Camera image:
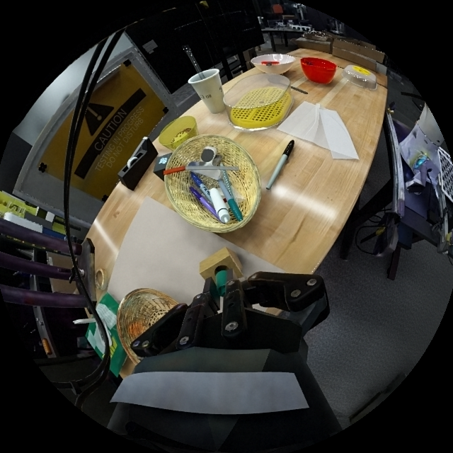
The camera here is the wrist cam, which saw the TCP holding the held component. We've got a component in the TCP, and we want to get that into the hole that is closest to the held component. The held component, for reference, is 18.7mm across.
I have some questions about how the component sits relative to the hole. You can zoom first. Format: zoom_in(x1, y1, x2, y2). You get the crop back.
zoom_in(160, 230, 260, 330)
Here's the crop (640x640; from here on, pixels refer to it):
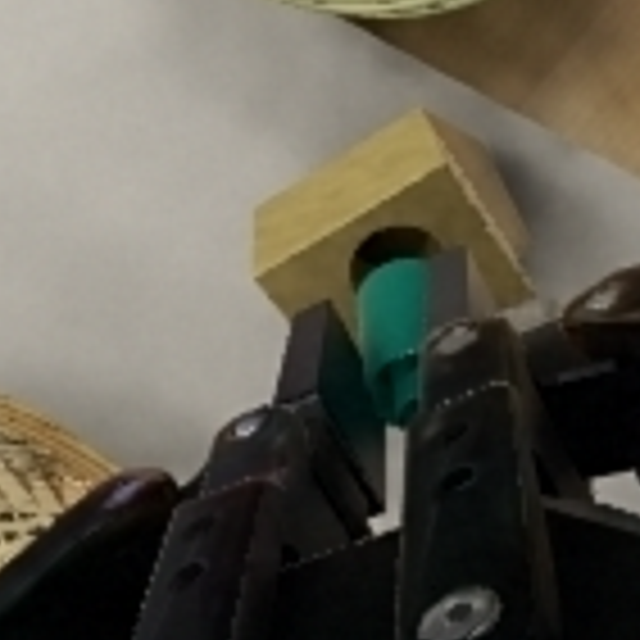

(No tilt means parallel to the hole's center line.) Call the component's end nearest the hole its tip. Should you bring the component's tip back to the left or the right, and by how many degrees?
The left, 4°
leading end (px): (407, 303)
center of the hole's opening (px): (398, 270)
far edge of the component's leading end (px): (418, 344)
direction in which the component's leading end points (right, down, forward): [-0.08, -0.19, 0.98]
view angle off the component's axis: 29 degrees
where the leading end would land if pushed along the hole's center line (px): (399, 272)
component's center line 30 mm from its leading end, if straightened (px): (431, 390)
